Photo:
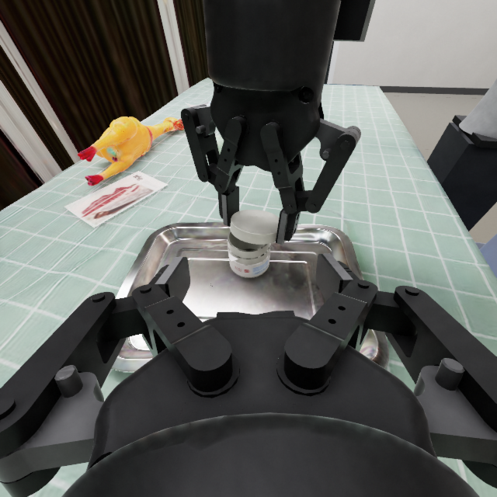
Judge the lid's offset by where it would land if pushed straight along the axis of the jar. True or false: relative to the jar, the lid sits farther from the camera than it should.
False

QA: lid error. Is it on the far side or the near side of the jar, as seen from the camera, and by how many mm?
Near side, 2.4 mm

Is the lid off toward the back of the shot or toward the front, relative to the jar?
Toward the front

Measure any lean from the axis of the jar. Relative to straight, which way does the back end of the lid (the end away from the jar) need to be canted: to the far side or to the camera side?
Camera side

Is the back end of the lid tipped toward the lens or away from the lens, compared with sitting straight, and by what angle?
Away from the lens, 13°

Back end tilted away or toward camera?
away

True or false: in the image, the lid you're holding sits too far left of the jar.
False

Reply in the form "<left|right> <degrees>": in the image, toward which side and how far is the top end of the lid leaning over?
right 7
